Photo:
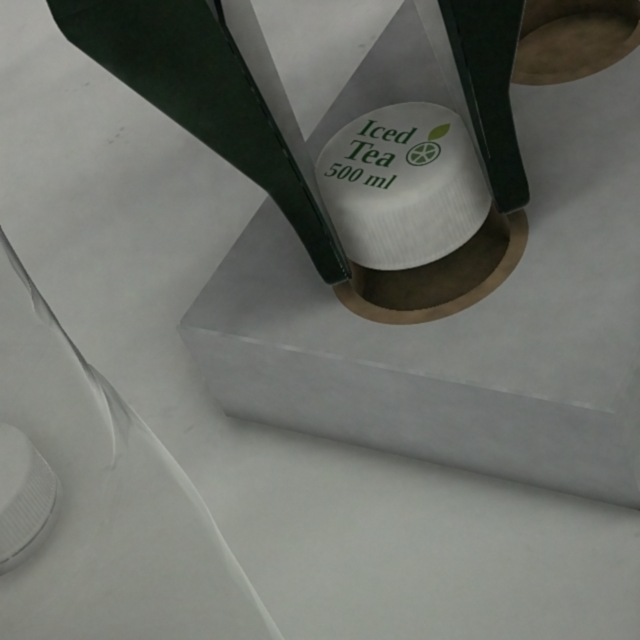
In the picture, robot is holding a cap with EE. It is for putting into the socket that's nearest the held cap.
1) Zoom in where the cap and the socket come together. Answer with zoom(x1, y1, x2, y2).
zoom(260, 60, 580, 380)
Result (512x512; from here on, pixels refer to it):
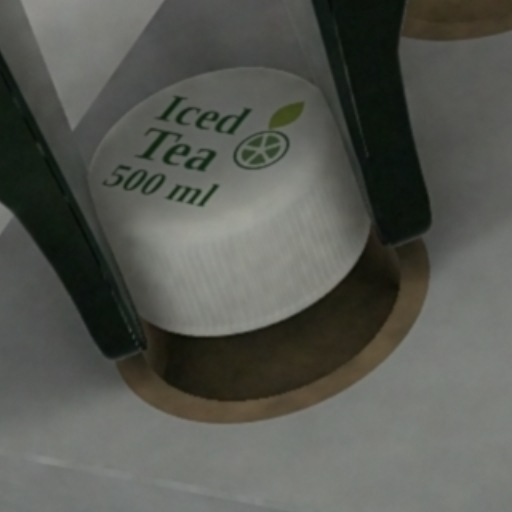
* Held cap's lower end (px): (244, 244)
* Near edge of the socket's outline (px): (302, 387)
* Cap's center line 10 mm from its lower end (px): (220, 181)
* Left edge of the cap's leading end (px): (123, 291)
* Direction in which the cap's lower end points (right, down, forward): [0.32, 0.68, 0.66]
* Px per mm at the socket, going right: 8.7
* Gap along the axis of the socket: 2.6 mm
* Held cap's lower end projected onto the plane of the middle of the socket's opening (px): (250, 260)
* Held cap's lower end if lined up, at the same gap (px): (261, 284)
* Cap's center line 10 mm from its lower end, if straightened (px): (219, 182)
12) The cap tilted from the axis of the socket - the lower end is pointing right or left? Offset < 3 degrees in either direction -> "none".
none
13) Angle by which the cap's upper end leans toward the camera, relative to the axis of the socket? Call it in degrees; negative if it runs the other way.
-1
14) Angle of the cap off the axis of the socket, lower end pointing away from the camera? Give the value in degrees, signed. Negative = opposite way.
-1
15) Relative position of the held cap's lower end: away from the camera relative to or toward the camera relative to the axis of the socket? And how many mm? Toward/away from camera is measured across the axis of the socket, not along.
Away, 7.9 mm
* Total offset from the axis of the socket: 7.9 mm
